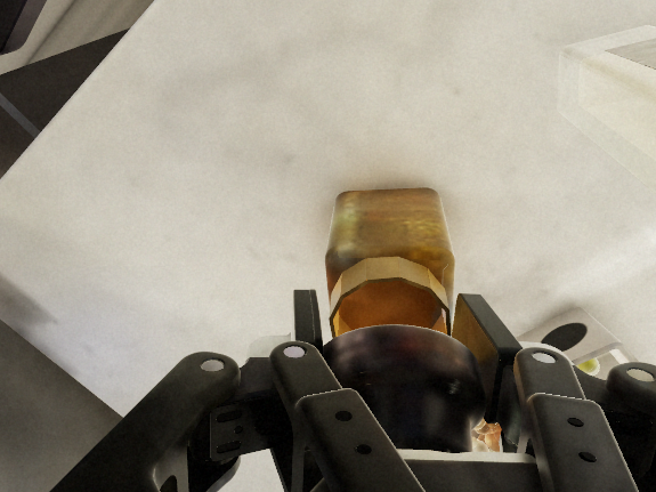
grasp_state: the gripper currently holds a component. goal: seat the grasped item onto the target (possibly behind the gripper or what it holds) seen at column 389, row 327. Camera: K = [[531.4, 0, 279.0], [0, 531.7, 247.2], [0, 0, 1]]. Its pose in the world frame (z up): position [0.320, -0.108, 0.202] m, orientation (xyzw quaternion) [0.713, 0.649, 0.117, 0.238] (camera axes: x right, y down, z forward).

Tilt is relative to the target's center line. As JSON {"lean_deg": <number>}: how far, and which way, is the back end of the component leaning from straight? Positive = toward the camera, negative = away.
{"lean_deg": -15}

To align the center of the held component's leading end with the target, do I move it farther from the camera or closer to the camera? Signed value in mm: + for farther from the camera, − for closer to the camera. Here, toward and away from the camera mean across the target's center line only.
3

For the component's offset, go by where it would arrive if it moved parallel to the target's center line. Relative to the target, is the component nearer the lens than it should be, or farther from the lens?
Nearer

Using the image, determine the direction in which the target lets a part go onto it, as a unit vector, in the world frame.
[0.00, 0.00, -1.00]

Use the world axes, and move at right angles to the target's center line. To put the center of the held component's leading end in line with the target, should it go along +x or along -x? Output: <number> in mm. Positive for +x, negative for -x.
3

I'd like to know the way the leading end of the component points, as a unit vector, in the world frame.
[-0.25, -0.01, -0.97]

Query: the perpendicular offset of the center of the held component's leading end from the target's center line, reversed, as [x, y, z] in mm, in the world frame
[3.0, 0.0, 0.0]

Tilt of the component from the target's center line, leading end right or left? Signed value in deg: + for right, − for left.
-1

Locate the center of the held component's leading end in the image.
(392, 367)

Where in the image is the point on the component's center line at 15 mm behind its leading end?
(395, 415)

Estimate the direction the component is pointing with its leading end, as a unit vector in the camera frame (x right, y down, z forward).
[0.09, -0.70, 0.71]

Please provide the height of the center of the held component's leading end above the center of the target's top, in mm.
22

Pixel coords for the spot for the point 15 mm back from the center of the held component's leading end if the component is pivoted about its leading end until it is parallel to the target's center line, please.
(394, 406)

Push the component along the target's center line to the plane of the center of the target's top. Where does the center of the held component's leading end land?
(389, 320)
